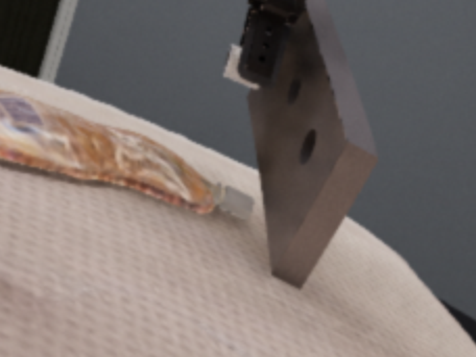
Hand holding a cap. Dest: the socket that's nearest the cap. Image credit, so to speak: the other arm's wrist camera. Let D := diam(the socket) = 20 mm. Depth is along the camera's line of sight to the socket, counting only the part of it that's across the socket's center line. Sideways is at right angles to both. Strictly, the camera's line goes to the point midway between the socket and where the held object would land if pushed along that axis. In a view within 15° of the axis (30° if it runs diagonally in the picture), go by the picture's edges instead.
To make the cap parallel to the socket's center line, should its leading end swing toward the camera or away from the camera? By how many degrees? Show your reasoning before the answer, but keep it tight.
If it were straight, the cap would be seen about 76° from end-on
It's seen about 84° from end-on
Its rear end leans 84 - 76 = 8° away from the camera, so its leading end points toward the camera
So: 8 degrees away
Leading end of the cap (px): (262,74)
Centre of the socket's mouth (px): (294,89)
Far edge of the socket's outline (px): (289,87)
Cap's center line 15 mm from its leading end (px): (236,63)
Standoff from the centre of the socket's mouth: 19.8 mm
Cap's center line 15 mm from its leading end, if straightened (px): (237,62)
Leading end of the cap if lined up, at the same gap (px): (262,74)
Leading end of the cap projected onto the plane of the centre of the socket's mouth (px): (294,90)
